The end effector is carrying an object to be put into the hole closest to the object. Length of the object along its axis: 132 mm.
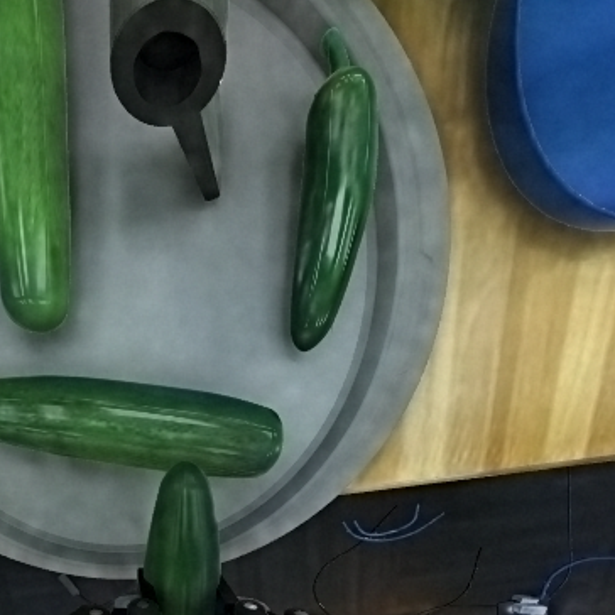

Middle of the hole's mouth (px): (167, 72)
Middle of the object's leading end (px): (185, 460)
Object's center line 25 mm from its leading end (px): (184, 514)
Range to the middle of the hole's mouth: 19.5 cm
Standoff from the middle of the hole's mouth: 133.5 mm
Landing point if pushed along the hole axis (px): (200, 74)
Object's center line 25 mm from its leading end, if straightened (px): (183, 514)

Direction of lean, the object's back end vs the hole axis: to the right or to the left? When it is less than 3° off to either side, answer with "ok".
ok

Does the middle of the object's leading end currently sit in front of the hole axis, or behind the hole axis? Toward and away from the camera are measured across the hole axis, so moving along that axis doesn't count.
Behind

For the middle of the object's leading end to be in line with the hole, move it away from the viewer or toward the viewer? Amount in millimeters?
Toward, 1.8 mm

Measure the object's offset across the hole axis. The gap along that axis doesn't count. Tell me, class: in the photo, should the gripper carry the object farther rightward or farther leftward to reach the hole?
It should carry it farther leftward.
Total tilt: 0°
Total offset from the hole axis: 11.6 mm
